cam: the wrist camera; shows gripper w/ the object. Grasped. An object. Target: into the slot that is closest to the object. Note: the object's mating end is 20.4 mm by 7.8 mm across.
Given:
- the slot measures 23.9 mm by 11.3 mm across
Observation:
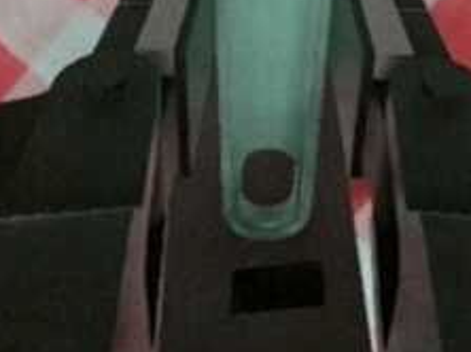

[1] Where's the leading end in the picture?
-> [266, 226]
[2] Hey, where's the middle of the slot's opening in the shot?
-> [277, 286]
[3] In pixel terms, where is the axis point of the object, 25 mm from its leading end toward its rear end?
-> [268, 146]
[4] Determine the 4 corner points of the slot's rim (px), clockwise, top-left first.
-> [232, 269], [322, 259], [325, 305], [228, 315]
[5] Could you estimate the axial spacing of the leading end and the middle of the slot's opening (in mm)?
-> 22.6
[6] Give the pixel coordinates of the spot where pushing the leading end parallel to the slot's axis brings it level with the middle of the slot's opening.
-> [279, 289]
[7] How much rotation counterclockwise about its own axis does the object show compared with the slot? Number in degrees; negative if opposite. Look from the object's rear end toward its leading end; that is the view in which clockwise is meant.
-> 0
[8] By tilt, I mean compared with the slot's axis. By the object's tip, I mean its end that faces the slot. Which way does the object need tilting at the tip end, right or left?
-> Right
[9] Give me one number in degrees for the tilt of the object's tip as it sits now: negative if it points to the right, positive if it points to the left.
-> +10°
